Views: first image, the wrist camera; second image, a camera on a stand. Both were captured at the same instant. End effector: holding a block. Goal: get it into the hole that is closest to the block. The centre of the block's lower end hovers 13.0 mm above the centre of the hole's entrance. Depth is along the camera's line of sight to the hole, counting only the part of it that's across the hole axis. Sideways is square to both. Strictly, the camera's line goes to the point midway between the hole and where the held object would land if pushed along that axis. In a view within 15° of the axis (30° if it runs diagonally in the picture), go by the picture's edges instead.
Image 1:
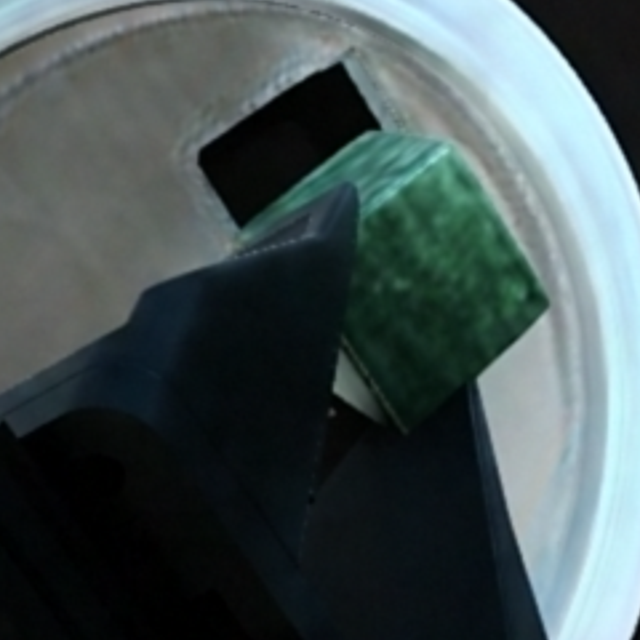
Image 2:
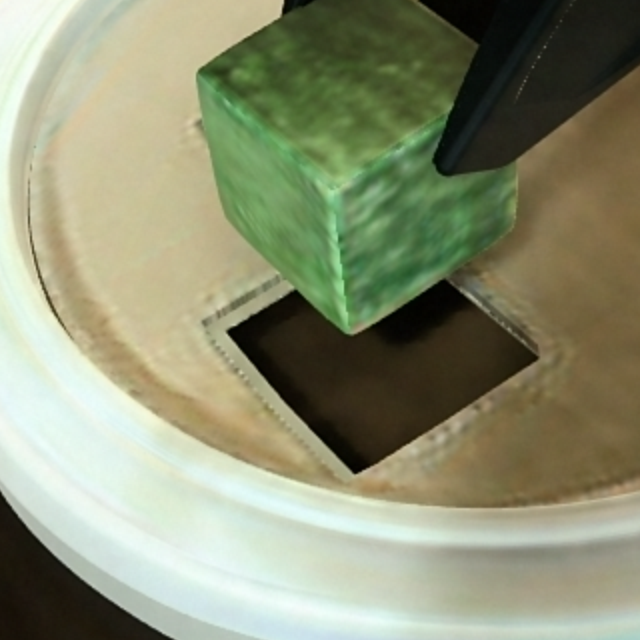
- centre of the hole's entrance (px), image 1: (327,184)
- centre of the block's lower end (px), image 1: (347,255)
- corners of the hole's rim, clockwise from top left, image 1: (190,154), (351,41), (452,212), (302,333)
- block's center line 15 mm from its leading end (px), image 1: (387,270)
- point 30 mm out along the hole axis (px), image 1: (405,207)
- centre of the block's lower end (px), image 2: (366,225)
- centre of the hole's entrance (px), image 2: (366,338)
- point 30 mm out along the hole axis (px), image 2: (347,192)
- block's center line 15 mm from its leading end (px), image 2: (359,149)
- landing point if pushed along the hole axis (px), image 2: (373,285)
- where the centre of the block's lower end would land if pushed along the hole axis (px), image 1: (317,242)
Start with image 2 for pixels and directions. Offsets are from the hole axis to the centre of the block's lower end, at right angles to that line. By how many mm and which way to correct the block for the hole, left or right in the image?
2.0 mm left
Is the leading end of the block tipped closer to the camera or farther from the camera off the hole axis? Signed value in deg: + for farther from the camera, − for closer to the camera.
+1
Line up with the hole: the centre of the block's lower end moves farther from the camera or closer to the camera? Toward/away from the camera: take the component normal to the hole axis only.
closer
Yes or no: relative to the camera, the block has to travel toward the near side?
Yes
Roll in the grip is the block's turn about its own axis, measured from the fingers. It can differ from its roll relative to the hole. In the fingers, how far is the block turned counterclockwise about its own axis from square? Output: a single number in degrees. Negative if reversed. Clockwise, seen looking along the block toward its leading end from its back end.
0
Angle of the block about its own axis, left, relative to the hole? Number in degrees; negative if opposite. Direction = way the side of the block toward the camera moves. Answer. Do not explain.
-1
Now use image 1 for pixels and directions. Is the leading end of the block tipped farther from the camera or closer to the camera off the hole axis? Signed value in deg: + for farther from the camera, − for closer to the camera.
+1
